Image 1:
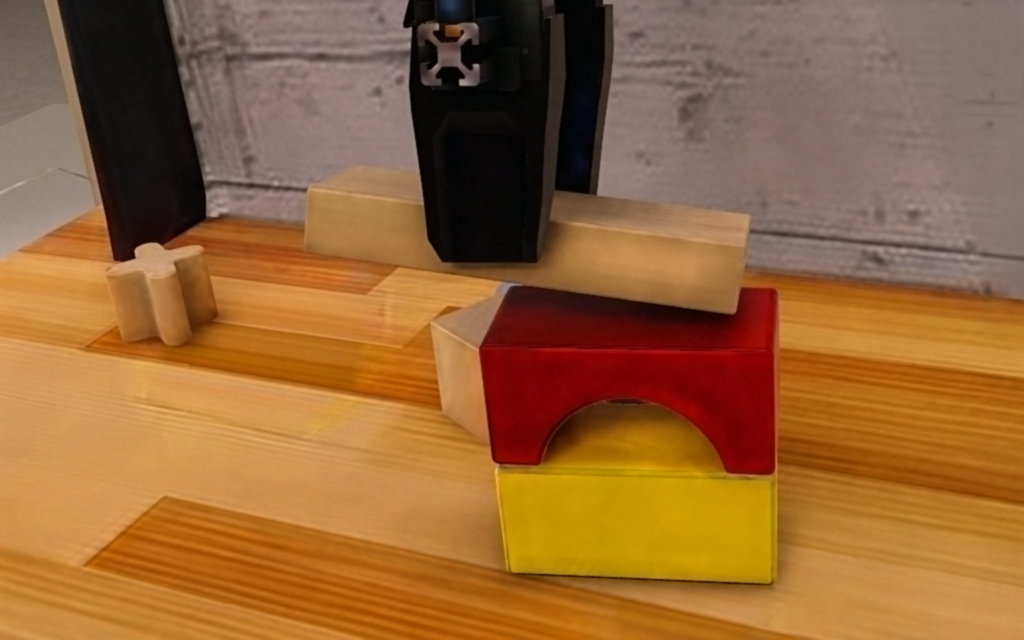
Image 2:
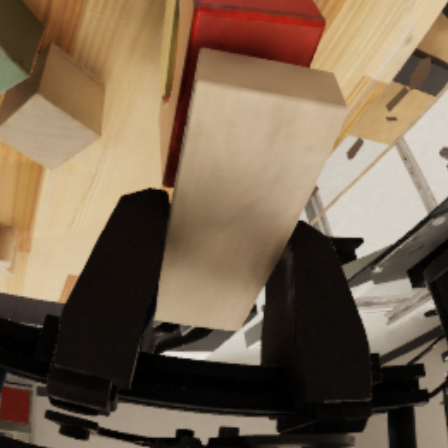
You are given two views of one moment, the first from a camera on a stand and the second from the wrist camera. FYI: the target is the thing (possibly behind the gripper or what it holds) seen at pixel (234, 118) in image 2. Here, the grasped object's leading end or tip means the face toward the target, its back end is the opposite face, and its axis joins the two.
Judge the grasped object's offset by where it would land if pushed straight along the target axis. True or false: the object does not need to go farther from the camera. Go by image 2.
True
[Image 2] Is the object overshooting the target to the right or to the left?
left
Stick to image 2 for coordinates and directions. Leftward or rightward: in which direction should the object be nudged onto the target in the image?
Rightward
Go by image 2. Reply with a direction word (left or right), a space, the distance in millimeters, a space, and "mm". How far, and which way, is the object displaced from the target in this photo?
left 6.4 mm
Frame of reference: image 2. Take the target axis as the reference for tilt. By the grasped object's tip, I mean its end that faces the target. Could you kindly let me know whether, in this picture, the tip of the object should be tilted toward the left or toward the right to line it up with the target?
The tip should be tilted toward the left.
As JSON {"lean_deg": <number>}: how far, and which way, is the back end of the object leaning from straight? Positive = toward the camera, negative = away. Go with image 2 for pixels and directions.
{"lean_deg": 11}
